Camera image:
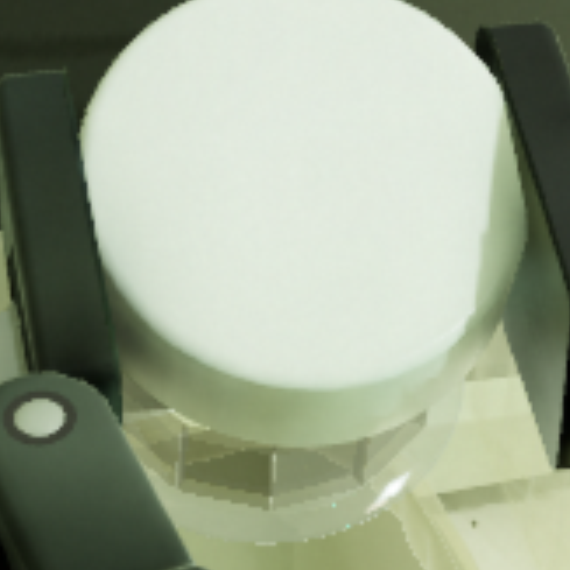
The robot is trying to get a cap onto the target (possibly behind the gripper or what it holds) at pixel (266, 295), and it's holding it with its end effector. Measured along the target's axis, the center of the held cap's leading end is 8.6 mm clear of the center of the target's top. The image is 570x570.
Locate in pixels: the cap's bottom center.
(293, 241)

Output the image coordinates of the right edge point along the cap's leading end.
(512, 262)

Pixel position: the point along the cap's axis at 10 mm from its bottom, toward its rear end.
(302, 192)

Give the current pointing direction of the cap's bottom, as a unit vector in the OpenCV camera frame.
[-0.10, 0.35, 0.93]

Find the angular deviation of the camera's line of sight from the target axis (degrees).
33.3 deg

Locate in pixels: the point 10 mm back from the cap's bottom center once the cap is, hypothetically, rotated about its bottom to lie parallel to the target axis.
(298, 177)

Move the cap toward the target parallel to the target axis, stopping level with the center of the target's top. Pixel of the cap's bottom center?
(289, 292)

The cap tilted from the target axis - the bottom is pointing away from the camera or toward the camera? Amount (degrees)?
away, 8.9 deg

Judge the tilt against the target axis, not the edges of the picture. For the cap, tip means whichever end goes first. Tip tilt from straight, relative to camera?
8.9° away from the camera.

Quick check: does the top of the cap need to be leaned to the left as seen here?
Yes.
